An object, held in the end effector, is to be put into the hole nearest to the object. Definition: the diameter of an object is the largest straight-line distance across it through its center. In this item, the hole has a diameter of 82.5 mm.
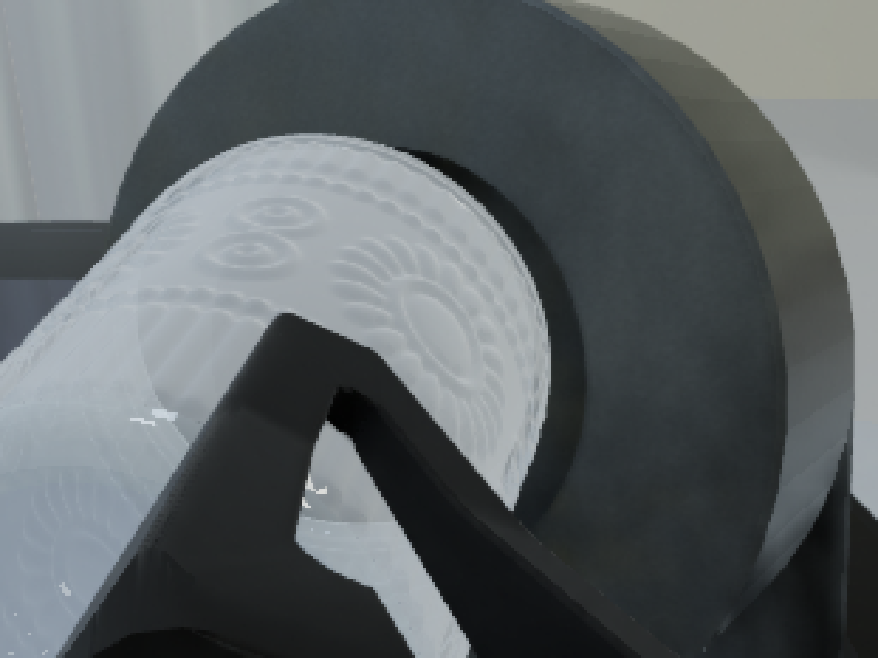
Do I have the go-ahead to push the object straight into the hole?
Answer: No. Tilt the object's back end 21° toward the top of the picture and 12° away from the viewer, pivoting on its leading end. Move the object 5.8 mm toward the bottom of the picture and 2.4 mm away from the viewer. Then guide it straight in.
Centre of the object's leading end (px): [328, 341]
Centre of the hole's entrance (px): [380, 361]
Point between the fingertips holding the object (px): [178, 536]
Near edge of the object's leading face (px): [531, 273]
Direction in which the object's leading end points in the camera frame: [0.29, -0.30, 0.91]
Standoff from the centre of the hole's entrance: 19.5 mm
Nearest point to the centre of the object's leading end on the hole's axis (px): [325, 375]
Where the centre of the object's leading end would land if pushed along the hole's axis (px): [383, 329]
